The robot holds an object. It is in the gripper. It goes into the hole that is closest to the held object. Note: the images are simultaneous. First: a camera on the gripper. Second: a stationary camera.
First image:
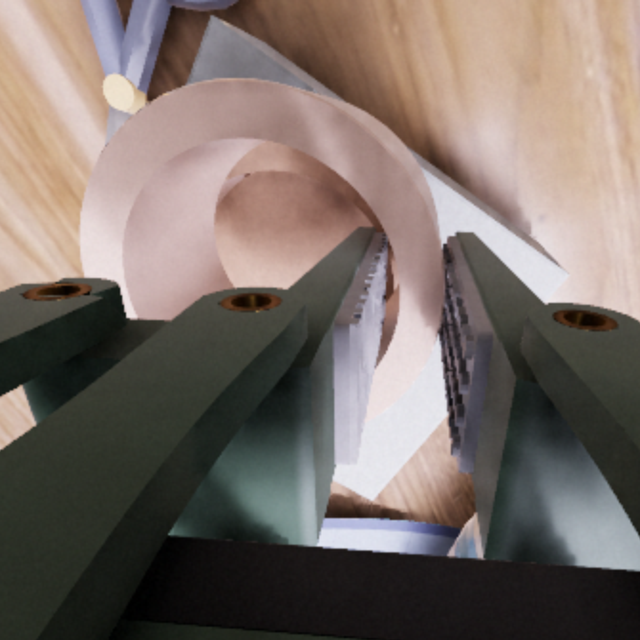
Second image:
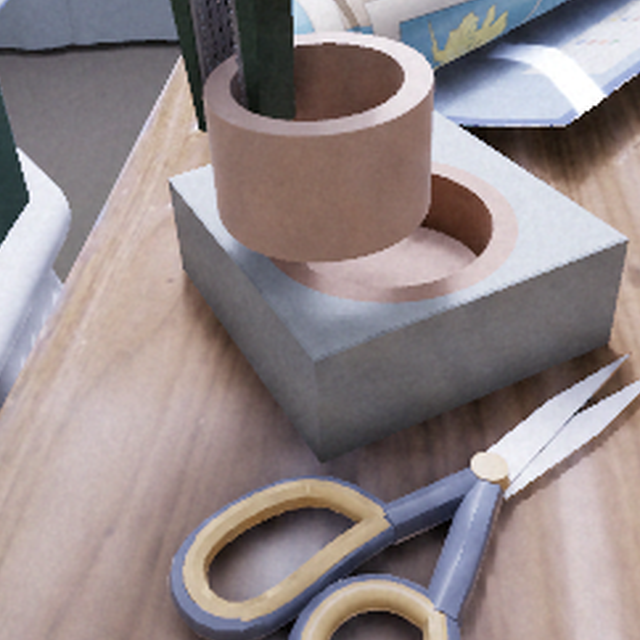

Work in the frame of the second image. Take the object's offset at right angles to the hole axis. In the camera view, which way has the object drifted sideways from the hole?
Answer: To the left
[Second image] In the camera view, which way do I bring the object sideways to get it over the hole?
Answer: To the right
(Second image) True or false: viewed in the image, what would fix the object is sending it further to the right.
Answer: True
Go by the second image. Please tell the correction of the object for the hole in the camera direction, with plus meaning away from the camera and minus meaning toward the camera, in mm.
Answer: +12.1 mm
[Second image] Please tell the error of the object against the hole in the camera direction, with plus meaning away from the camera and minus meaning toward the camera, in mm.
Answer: -12.1 mm
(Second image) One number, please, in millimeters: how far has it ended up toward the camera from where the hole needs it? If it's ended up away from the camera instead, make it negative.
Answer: +12.1 mm
